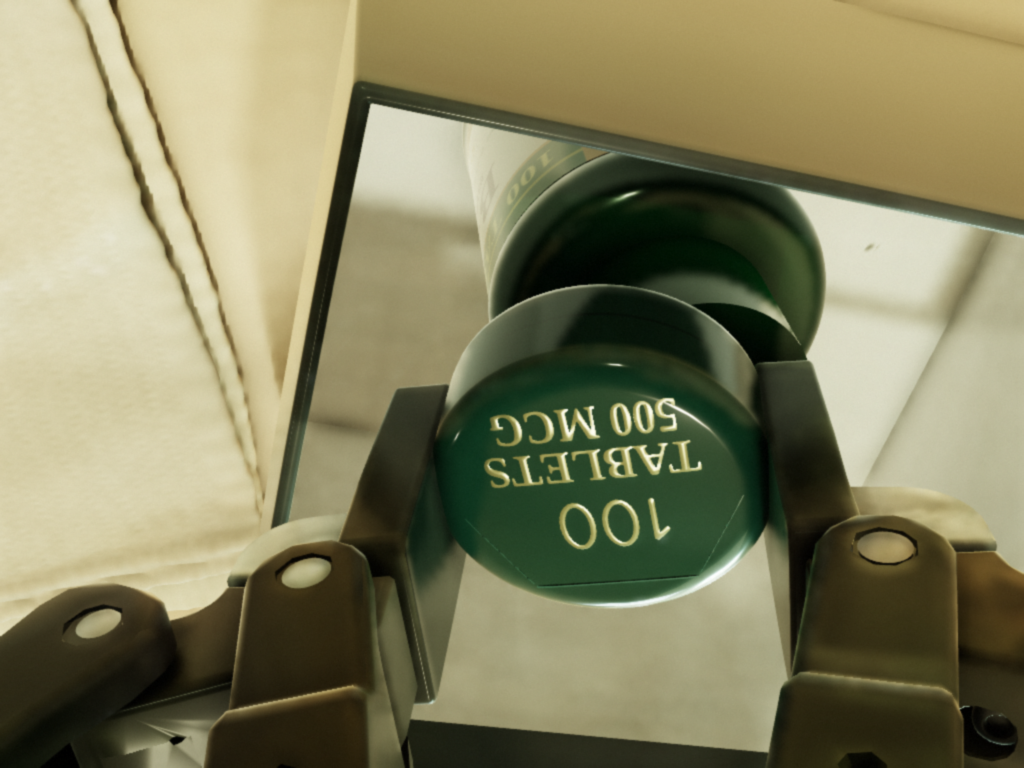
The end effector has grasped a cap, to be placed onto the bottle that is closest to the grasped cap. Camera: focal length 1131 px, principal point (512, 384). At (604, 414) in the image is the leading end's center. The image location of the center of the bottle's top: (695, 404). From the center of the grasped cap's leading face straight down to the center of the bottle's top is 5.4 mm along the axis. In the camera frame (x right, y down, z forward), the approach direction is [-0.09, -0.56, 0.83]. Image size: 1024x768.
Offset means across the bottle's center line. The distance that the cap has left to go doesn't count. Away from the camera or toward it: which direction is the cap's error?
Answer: Toward the camera.
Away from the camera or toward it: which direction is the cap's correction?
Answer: Away from the camera.
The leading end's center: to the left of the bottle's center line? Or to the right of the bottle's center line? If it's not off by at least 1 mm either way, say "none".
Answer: Left
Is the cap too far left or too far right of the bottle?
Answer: left
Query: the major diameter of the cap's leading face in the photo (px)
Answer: 316
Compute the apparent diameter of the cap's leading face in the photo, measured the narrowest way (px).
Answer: 246
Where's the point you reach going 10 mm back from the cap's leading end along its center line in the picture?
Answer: (601, 467)
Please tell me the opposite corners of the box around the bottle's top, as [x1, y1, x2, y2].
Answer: [579, 302, 812, 496]
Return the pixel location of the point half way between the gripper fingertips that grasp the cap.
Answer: (606, 436)
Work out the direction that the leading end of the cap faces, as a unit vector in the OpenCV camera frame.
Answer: [0.10, -0.60, 0.79]
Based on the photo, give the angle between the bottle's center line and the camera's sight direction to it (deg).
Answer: 38
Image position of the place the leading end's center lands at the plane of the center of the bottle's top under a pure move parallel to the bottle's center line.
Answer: (598, 390)
